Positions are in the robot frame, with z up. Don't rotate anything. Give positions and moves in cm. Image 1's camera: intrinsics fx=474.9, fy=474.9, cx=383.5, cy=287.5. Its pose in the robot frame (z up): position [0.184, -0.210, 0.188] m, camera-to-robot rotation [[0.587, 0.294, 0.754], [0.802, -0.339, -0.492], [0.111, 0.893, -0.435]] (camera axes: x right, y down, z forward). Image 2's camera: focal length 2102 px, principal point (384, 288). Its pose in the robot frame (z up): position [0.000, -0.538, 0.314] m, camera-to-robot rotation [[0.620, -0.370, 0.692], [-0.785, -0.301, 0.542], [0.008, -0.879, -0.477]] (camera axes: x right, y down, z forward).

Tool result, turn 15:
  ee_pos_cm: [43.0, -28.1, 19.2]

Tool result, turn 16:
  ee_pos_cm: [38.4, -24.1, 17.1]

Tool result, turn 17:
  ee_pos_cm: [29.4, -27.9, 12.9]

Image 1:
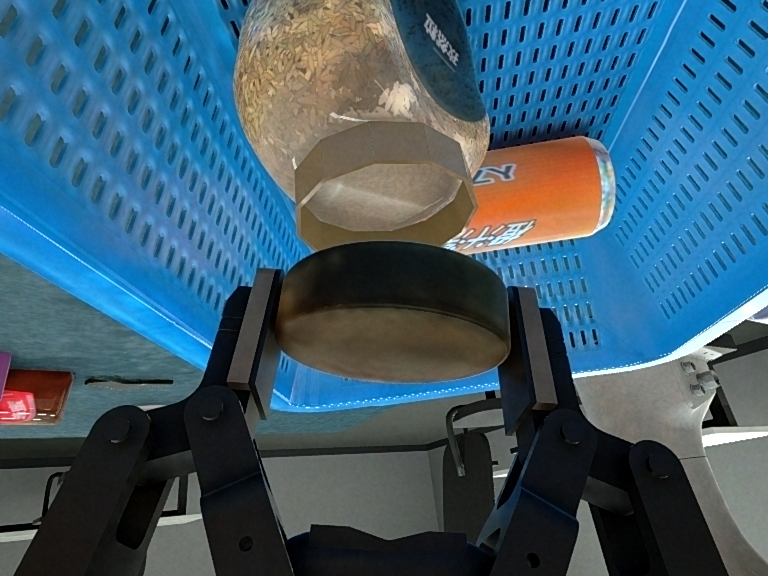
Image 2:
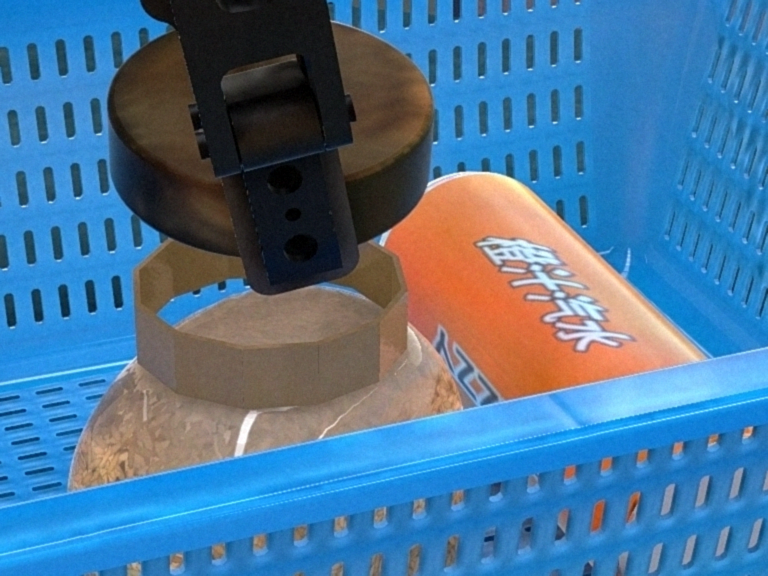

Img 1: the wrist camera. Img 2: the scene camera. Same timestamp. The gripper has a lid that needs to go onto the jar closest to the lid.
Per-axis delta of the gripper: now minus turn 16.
[-9.0, -3.8, -4.2]
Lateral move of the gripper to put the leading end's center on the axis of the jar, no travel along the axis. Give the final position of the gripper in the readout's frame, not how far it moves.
[29.4, -27.8, 12.9]
